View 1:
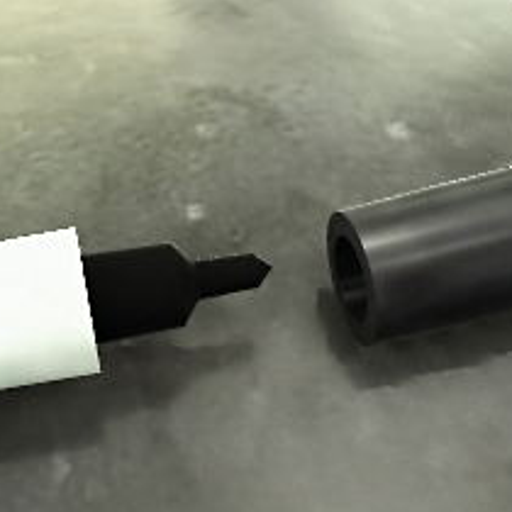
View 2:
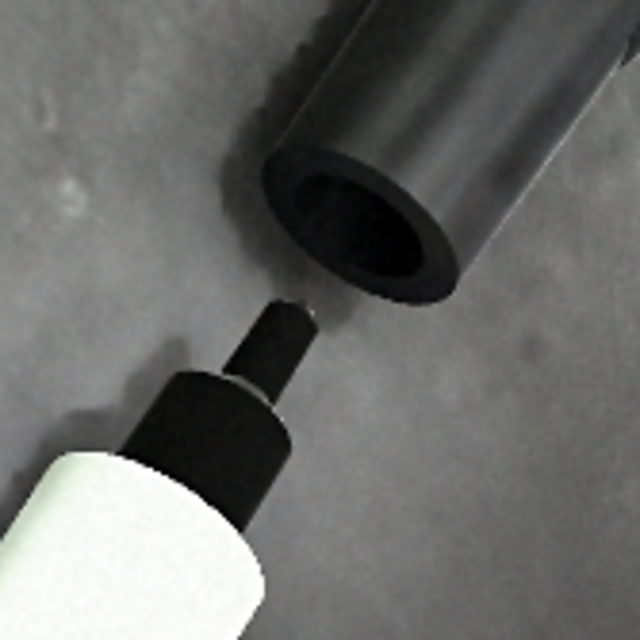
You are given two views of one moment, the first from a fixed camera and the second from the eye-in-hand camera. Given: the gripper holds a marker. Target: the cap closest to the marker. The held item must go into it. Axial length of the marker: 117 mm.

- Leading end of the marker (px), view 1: (272, 267)
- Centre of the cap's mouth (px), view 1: (350, 279)
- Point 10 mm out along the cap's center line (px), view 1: (268, 299)
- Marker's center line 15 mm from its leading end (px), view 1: (141, 290)
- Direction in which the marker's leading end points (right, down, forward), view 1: [0.97, -0.17, 0.15]
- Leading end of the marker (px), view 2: (305, 298)
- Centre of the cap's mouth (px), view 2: (358, 226)
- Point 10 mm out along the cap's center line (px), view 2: (285, 330)
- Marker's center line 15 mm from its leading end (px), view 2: (198, 465)
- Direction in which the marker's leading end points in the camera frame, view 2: [0.47, -0.67, 0.58]
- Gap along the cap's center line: 9.0 mm
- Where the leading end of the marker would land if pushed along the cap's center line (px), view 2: (371, 205)
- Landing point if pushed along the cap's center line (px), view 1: (346, 249)
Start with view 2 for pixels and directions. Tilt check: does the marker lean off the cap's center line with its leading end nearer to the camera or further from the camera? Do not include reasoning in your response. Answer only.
Further
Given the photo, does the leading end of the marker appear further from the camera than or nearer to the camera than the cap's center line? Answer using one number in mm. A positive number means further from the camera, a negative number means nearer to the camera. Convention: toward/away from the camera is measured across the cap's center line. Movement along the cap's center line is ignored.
-3.6
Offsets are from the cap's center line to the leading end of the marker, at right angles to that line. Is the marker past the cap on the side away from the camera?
No
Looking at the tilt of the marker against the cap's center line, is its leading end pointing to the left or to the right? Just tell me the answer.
Left
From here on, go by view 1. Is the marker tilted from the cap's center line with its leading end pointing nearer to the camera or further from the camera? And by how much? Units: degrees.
3° further
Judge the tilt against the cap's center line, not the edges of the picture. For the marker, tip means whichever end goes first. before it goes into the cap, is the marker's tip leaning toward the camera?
no
